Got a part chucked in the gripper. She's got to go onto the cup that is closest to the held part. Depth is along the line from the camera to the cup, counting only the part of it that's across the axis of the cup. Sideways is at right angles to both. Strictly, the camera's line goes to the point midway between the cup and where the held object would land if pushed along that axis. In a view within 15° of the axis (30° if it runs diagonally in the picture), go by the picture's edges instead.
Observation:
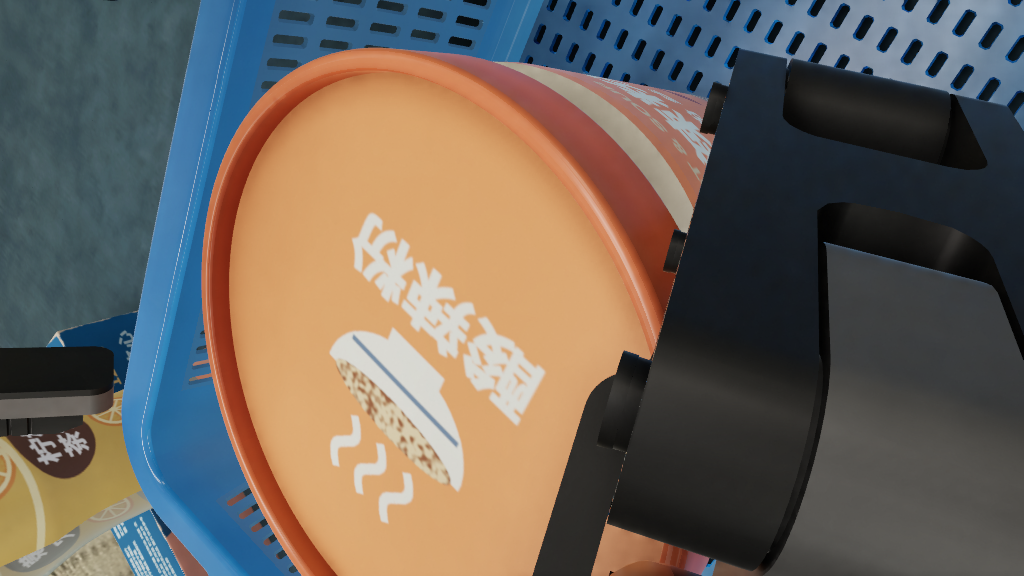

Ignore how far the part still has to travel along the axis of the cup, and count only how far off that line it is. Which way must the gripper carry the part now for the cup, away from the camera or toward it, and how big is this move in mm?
Away from the camera, 11 mm.
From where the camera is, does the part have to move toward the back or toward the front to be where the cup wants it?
back
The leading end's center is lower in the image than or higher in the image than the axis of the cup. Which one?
lower
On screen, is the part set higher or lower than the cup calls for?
lower
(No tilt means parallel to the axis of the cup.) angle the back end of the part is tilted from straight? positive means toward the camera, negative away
-5.0°
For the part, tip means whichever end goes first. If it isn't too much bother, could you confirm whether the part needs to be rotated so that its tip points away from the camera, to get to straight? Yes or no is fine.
Yes
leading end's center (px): (448, 369)
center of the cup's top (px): (494, 304)
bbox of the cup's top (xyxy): [328, 61, 720, 525]
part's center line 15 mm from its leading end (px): (390, 394)
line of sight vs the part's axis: 48.1°
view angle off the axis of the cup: 38.5°
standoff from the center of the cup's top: 34 mm
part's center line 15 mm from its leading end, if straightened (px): (396, 395)
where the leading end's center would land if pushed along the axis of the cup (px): (543, 324)
